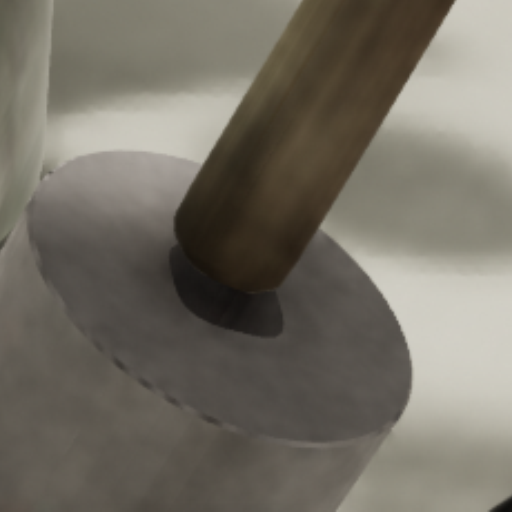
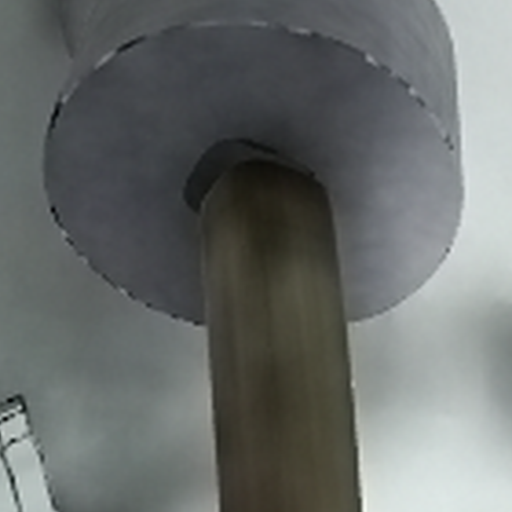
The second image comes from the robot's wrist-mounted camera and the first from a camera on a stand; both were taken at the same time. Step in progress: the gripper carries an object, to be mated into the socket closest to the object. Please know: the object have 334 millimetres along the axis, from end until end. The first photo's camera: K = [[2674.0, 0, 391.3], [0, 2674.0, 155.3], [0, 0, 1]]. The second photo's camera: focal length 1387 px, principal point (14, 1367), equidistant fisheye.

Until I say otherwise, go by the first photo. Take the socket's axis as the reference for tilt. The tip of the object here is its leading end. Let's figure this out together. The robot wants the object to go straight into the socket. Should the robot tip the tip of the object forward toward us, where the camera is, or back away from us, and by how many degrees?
Back away from us, 11.4 degrees.

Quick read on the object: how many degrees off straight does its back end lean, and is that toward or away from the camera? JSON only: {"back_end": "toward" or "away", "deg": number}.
{"back_end": "away", "deg": 11.4}

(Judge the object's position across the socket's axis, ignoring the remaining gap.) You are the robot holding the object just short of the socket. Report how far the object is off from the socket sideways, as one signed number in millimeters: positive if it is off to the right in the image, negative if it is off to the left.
-3.1 mm
